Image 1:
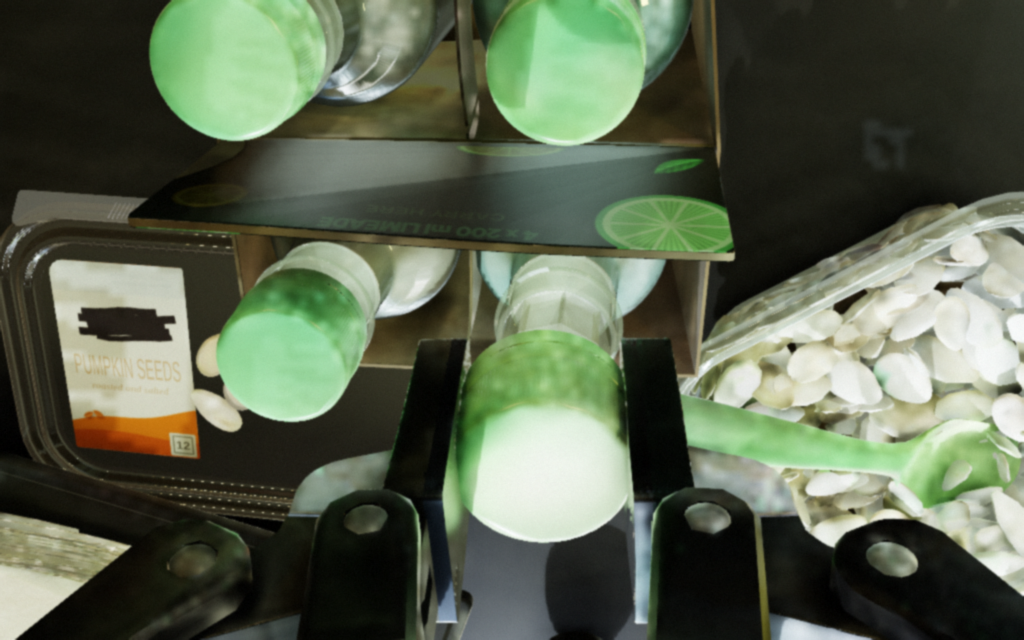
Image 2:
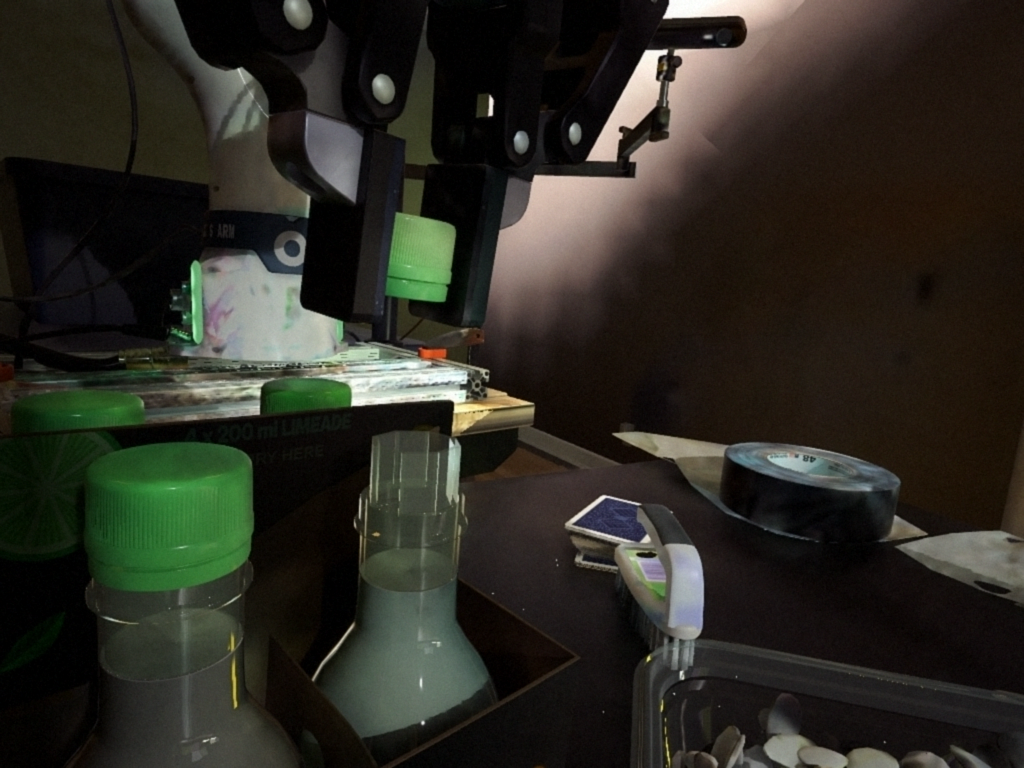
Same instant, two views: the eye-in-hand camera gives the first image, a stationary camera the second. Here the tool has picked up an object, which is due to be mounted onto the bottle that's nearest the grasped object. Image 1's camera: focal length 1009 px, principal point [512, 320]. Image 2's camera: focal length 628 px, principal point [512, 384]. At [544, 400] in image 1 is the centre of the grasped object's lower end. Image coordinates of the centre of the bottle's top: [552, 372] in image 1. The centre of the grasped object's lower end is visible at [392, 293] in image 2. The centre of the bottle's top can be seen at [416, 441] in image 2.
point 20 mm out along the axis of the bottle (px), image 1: [545, 431]
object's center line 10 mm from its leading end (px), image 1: [543, 441]
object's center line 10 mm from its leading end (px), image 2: [398, 250]
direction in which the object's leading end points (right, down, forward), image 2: [-0.16, 0.97, 0.17]
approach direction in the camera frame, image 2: [-0.08, 0.98, 0.17]
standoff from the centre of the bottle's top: 32.6 mm
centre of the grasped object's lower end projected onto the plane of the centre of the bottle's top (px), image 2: [386, 427]
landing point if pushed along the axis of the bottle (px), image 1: [557, 307]

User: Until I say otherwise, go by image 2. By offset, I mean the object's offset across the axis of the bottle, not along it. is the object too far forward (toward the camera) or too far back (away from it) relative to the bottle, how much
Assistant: too far back, 11.4 mm

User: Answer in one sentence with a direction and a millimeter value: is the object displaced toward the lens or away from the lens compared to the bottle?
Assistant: It is displaced 11.4 mm away from the lens.

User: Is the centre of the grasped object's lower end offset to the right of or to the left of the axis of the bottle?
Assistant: left

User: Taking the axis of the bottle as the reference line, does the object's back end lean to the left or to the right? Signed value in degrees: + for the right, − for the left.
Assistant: 5

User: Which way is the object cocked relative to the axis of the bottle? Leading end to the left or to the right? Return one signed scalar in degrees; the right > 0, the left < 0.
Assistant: -5

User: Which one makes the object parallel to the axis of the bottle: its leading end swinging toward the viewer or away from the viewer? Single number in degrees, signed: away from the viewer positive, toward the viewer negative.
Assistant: -1
